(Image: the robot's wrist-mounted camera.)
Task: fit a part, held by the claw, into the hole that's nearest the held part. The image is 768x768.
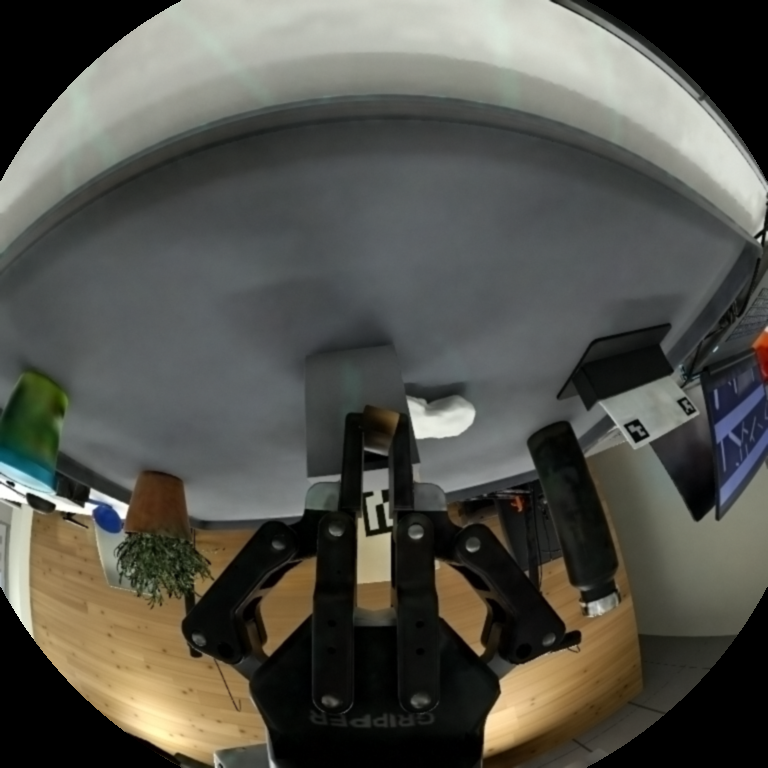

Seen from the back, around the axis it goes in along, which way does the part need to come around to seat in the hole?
Counterclockwise

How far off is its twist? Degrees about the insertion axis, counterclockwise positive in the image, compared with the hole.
-23

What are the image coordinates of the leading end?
(376, 444)

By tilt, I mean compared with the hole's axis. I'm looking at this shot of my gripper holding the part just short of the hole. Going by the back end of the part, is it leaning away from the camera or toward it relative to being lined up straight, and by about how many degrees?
Toward the camera, 7°

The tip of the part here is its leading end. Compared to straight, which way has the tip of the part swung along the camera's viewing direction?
Away from the camera

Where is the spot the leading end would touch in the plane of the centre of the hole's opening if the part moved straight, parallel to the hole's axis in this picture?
(377, 446)

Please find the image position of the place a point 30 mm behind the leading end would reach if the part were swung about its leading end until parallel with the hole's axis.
(375, 413)

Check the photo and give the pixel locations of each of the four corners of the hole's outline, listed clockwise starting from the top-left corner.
(359, 441), (391, 436), (395, 458), (362, 463)

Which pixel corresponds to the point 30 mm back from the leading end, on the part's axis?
(379, 421)

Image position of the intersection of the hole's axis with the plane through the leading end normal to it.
(376, 447)

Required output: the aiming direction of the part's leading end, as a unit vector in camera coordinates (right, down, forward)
[-0.06, 0.46, 0.89]

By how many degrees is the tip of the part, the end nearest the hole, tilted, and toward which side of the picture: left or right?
3° to the left

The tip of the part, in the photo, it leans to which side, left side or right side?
left

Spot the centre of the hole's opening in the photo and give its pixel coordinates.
(377, 449)

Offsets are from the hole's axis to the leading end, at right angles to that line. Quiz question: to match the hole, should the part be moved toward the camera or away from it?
Toward it

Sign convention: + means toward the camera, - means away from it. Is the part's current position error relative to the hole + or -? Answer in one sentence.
The error is -.
